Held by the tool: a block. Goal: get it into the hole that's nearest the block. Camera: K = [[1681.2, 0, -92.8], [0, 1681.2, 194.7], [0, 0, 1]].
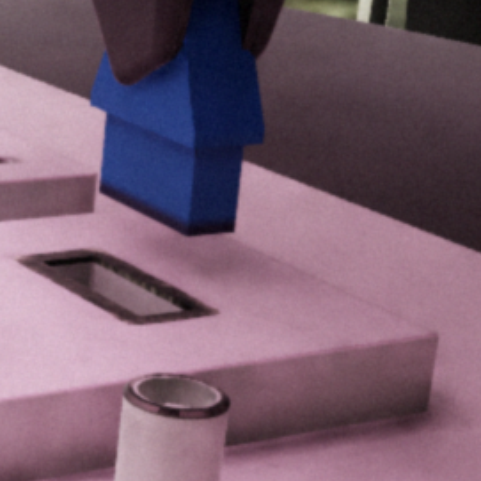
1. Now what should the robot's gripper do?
Turn the block 2 deg counterclockwise, as seen from its upper end. Move the block 4.6 mm left and 11.7 mm to the near side. Then slide it straight in.

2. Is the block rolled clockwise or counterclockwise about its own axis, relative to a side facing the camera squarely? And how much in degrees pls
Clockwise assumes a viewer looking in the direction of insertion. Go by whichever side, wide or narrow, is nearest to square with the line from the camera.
Counterclockwise, 35 deg

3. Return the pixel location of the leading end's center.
[164, 211]

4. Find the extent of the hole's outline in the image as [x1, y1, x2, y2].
[39, 255, 196, 316]

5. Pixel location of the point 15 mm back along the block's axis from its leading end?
[177, 84]

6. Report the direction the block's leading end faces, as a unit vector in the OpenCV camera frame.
[-0.05, 0.96, 0.27]

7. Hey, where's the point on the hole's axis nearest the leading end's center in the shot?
[120, 235]

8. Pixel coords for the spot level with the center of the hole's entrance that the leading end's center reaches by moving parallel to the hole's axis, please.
[159, 257]

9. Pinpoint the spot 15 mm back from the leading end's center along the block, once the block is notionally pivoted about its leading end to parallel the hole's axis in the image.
[178, 83]
